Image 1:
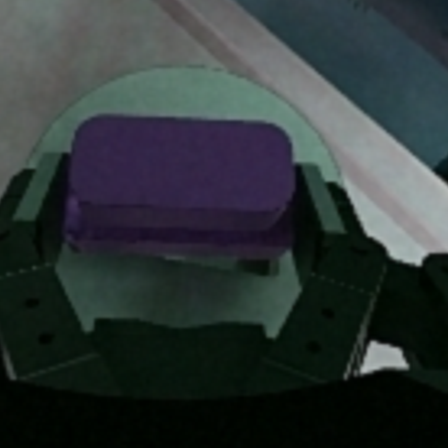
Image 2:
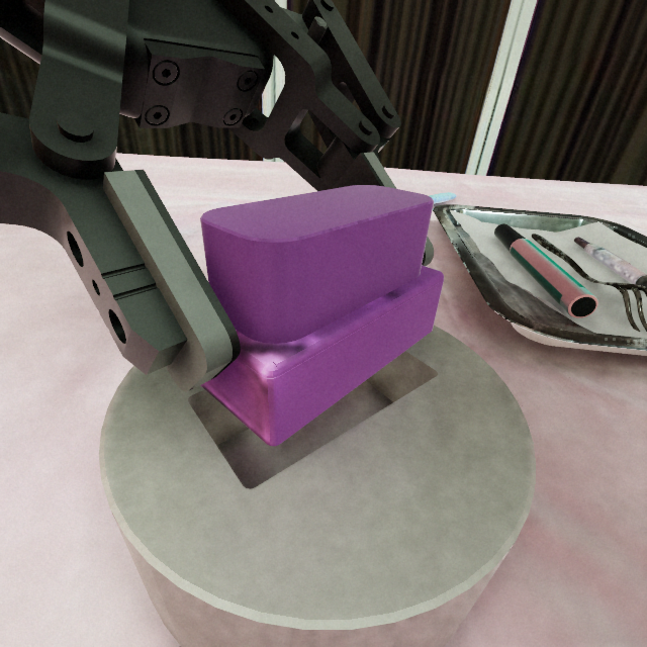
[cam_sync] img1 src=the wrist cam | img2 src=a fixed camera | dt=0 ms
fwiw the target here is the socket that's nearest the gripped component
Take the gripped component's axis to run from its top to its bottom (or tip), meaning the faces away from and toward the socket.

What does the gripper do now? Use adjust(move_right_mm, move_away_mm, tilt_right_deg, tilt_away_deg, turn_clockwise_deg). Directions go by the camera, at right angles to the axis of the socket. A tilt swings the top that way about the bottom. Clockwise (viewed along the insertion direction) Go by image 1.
adjust(1.9, 1.8, 0, 2, 8)
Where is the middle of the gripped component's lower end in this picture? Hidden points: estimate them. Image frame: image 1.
[179, 204]
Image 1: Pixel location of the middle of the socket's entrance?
[185, 209]
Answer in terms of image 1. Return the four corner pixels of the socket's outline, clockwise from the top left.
[99, 145], [288, 180], [278, 278], [73, 241]
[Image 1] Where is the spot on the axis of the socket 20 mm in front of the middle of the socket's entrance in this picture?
[187, 189]
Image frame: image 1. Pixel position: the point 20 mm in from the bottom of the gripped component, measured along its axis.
[181, 184]
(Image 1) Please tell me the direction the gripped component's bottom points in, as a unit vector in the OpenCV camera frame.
[-0.07, 0.43, 0.90]
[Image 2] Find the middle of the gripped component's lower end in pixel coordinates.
[325, 349]
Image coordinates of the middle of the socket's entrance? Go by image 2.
[322, 384]
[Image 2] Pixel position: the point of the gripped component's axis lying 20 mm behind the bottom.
[328, 281]
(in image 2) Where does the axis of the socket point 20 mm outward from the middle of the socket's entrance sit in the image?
[326, 324]
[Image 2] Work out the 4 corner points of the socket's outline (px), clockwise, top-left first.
[185, 397], [364, 324], [440, 373], [247, 492]
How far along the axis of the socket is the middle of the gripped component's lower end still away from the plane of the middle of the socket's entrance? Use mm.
10.3 mm
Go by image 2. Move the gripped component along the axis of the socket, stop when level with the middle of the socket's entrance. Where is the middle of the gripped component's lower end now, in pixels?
[322, 378]
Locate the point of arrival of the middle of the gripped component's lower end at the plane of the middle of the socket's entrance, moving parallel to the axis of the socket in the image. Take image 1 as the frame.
[178, 214]
